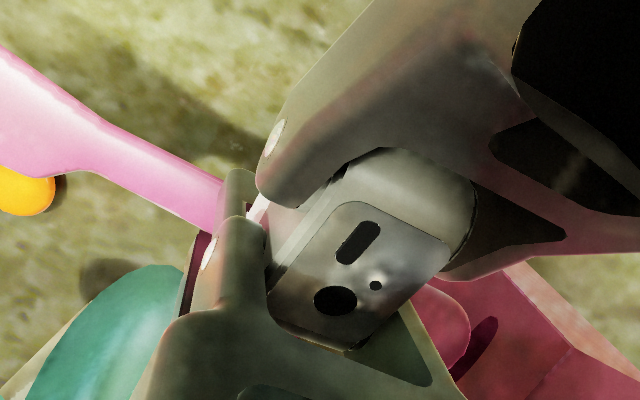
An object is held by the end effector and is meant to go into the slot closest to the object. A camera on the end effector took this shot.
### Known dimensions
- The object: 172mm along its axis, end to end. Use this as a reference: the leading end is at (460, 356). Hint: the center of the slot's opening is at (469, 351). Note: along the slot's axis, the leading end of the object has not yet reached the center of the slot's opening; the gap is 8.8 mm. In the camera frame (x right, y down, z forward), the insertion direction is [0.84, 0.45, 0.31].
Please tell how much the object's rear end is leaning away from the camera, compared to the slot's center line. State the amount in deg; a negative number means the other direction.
7
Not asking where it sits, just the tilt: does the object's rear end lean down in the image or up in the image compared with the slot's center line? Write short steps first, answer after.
Leading end at (460, 356)
50 mm back along its center line: (284, 255)
If it were straight, that would be at (282, 273)
The difference has a component of 16.7 px up in the image
At about 4.66 px/mm, that's 16.7 / 4.66 = 3.6 mm
Its rear end leans asin(3.6 / 50) = 4° that way, so its leading end points down in the image
Final answer: Up
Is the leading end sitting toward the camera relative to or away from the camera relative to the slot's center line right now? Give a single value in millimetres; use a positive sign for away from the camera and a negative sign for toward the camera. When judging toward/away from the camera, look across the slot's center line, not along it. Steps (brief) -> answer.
Leading end at (460, 356), slot at (469, 351)
Gap along the axis ≈ 8.8 mm
Pushed straight in, it lands at (487, 369)
Its miss has a component of 23.7 px toward the camera
Scale that way ≈ 2.79 px/mm
Offset = 23.7 / 2.79 = 8.5 mm
Final answer: -8.5
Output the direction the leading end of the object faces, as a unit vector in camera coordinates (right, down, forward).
[0.84, 0.51, 0.18]
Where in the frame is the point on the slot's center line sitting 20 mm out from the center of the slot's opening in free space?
(410, 322)
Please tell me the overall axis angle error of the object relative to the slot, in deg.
8 degrees
